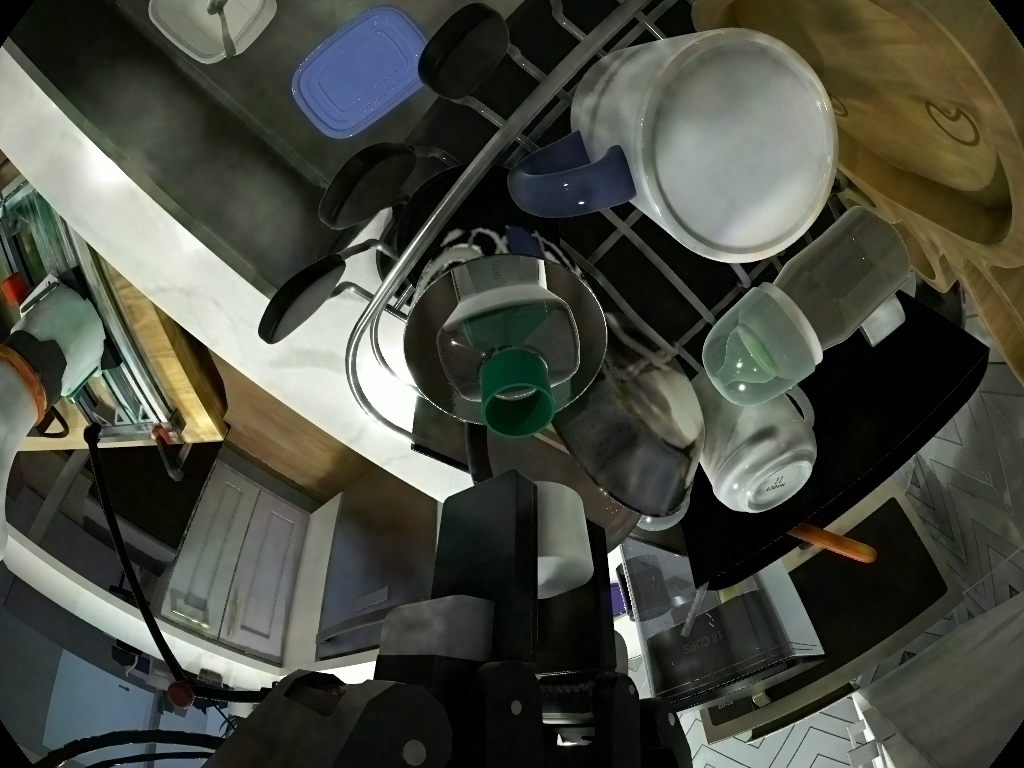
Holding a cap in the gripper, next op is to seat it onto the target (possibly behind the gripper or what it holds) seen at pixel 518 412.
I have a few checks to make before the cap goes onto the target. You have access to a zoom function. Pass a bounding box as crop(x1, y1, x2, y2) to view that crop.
crop(390, 300, 660, 570)
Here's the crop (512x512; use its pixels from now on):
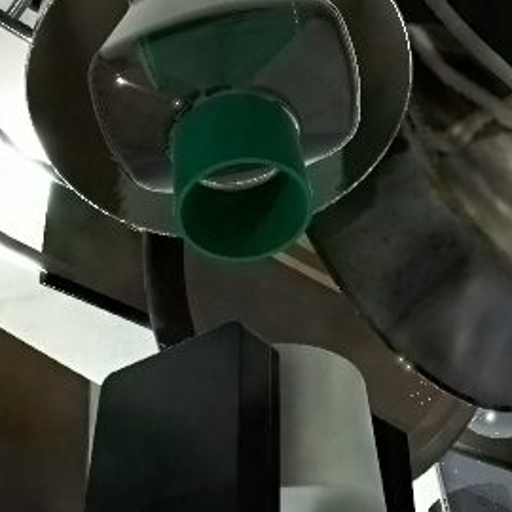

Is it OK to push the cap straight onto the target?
Not yet. Tilt the cap's tail end 3° right, pivoting on its leading end. Shift the cap 5.1 mm to the near side. Then guide it straight on.

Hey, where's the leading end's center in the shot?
[271, 400]

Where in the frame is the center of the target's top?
[244, 213]

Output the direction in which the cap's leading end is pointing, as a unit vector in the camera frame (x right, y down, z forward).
[-0.04, -0.63, 0.78]

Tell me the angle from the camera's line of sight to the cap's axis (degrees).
56

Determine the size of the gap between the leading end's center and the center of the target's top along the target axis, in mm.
28.8

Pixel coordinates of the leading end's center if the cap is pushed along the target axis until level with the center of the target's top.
[247, 238]

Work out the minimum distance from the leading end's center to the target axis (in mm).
5.1
